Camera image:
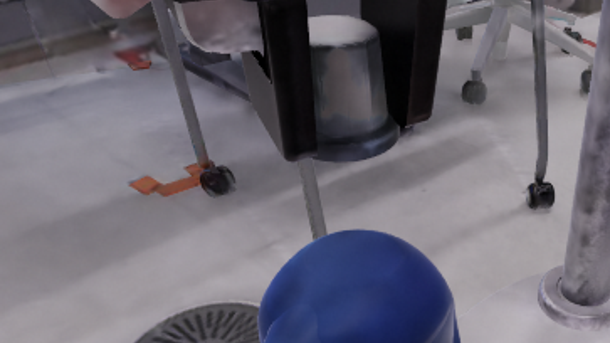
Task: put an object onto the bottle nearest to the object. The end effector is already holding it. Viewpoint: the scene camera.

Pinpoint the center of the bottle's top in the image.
(351, 256)

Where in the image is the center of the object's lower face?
(343, 135)

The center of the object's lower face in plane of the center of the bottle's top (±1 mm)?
no

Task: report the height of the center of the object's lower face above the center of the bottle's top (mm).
22.8 mm

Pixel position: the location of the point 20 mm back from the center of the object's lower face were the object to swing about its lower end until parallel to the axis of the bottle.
(334, 47)

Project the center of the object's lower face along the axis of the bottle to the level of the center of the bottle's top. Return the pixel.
(352, 218)

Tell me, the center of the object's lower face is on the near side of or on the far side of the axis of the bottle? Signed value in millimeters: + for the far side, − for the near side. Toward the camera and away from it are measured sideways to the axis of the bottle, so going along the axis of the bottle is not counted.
16.7

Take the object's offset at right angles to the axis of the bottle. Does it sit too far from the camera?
Yes.
